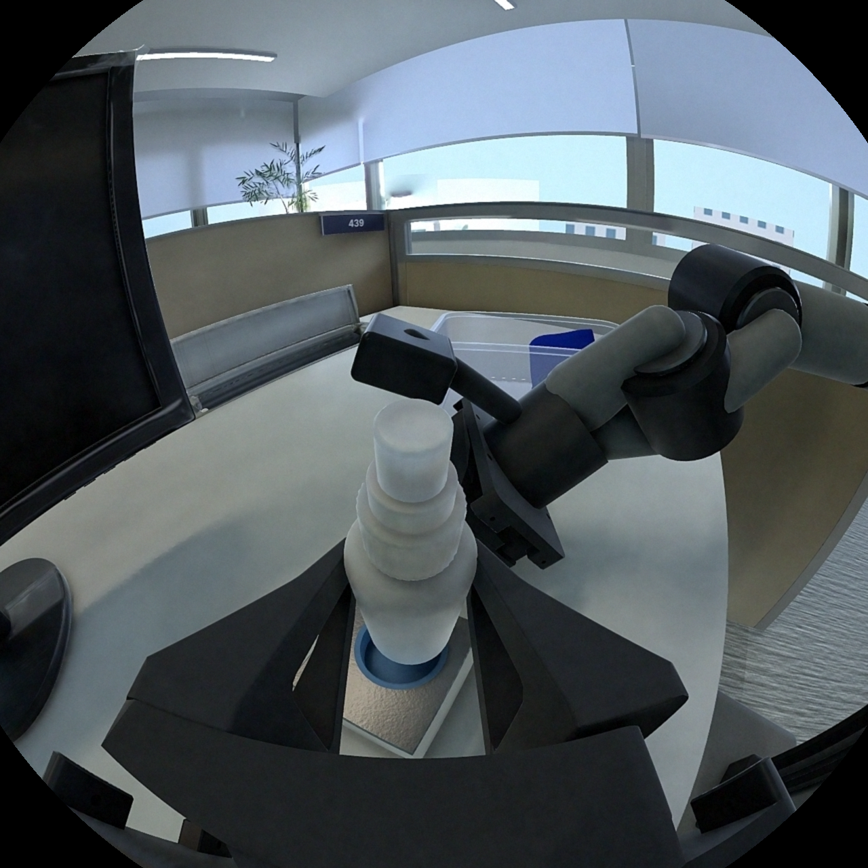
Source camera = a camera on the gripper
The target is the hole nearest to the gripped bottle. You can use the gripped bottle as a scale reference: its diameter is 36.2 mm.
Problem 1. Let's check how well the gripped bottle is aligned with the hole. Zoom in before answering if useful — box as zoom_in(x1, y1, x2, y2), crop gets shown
zoom_in(150, 260, 670, 780)
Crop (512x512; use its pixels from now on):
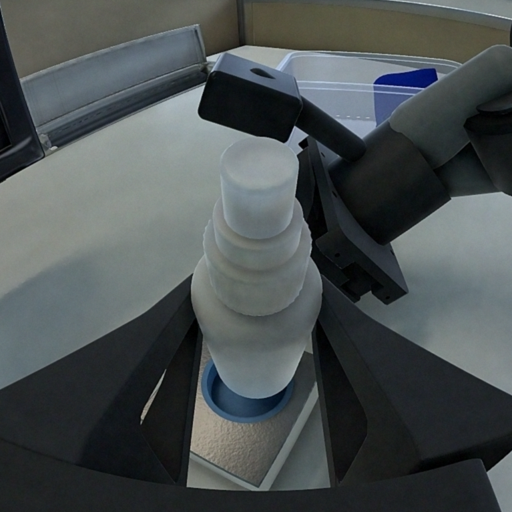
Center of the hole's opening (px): (246, 381)
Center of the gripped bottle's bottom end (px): (256, 361)
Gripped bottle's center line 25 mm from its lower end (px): (256, 345)
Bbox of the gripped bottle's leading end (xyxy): [216, 326, 295, 398]
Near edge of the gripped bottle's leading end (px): (264, 398)
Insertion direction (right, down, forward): [0.04, 0.85, 0.52]
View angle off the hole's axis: 25.8°
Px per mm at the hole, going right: 2.1
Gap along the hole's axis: 12.7 mm
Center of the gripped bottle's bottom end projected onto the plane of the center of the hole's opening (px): (258, 373)
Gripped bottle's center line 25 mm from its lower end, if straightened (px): (250, 333)
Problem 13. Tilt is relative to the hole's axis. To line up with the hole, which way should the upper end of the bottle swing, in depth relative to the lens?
Away from the lens
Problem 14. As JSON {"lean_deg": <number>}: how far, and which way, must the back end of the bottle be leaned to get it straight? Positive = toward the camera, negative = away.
{"lean_deg": -13.6}
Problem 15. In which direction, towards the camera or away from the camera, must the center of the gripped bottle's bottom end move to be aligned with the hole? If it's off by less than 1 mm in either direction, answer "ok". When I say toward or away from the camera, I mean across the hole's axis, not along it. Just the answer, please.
Towards
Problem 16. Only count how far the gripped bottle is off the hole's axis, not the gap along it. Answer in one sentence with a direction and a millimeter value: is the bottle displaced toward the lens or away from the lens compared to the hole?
It is displaced 2.9 mm away from the lens.
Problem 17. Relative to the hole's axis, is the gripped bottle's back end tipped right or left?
Right
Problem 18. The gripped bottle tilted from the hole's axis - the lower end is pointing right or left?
Left
